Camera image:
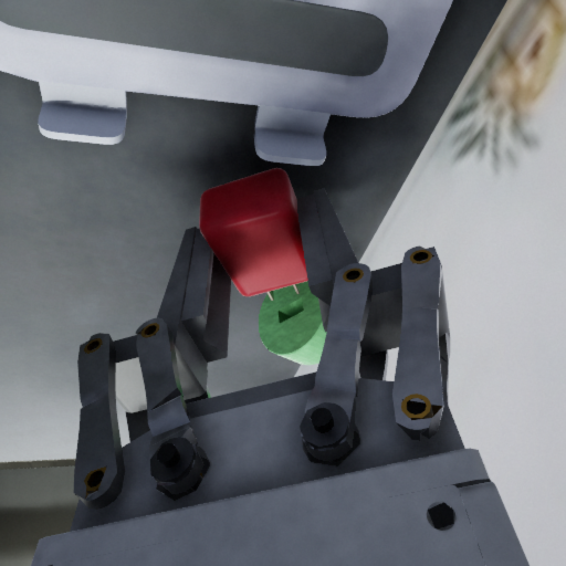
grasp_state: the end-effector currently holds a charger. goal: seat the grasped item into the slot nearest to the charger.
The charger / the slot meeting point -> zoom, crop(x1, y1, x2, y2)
crop(120, 150, 320, 350)
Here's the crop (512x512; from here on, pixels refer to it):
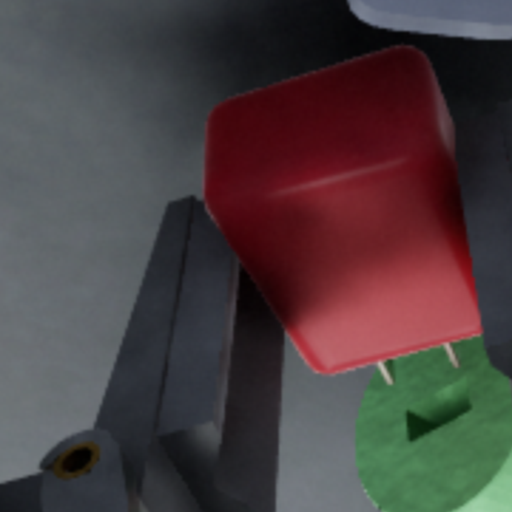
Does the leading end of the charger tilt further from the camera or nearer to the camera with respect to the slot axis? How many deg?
further, 15 degrees
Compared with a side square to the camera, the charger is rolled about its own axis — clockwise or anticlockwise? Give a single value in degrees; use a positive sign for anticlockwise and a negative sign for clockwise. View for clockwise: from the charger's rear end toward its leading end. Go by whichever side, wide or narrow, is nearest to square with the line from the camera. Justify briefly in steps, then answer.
Across its leading end, its midline runs from (386,373) to (461,354)
Square to the camera, that would run from (389,381) to (458,346)
So it's rolled about 16° clockwise
Answer: -16
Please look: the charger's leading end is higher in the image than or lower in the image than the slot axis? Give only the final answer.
higher
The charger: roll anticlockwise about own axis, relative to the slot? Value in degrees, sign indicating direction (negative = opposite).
+2
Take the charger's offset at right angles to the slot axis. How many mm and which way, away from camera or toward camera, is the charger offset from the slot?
2.9 mm toward the camera.
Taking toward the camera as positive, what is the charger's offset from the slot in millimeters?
2.9 mm
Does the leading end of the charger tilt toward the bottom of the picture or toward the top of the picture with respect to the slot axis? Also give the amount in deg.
down, 21 degrees
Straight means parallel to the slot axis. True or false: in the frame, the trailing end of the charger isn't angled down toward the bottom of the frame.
True
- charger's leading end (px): (423,363)
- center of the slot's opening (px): (437,409)
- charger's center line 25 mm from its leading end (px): (380,280)
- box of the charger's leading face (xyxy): [385, 340, 463, 386]
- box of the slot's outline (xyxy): [404, 375, 471, 443]
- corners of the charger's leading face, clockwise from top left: (385,359), (459,340), (463,368), (388,386)
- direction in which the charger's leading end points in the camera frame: [0.29, 0.57, 0.77]
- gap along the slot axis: 11.2 mm
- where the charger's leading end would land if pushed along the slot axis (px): (462,384)
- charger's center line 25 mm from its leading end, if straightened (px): (326,312)
